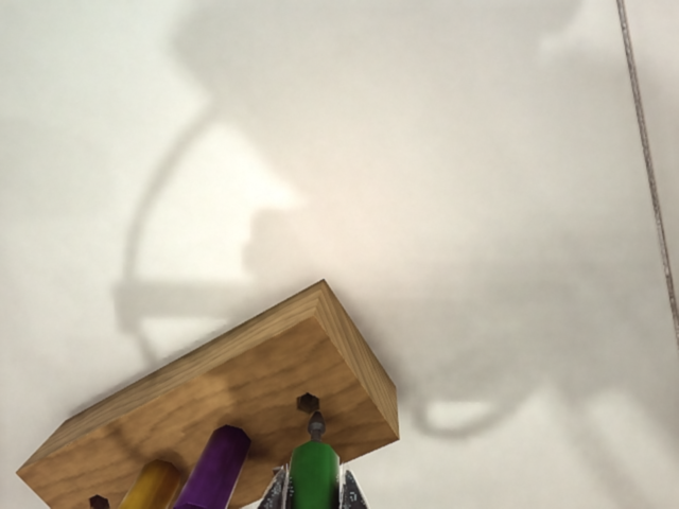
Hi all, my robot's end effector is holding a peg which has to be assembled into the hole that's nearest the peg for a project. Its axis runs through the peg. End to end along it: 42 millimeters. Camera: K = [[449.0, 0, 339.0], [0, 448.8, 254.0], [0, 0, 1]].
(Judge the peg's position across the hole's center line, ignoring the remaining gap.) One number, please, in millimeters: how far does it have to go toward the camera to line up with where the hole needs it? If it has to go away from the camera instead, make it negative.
+1 mm

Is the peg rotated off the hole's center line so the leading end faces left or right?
Left

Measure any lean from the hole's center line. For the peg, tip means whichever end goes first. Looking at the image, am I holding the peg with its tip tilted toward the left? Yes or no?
Yes

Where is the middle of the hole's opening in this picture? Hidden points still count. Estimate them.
(308, 404)

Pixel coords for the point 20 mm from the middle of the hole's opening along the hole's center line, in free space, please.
(295, 460)

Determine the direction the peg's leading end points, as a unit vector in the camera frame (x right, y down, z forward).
[0.00, -0.36, 0.93]

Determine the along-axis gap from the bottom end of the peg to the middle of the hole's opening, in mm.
1

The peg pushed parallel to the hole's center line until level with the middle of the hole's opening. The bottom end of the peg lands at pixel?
(318, 410)
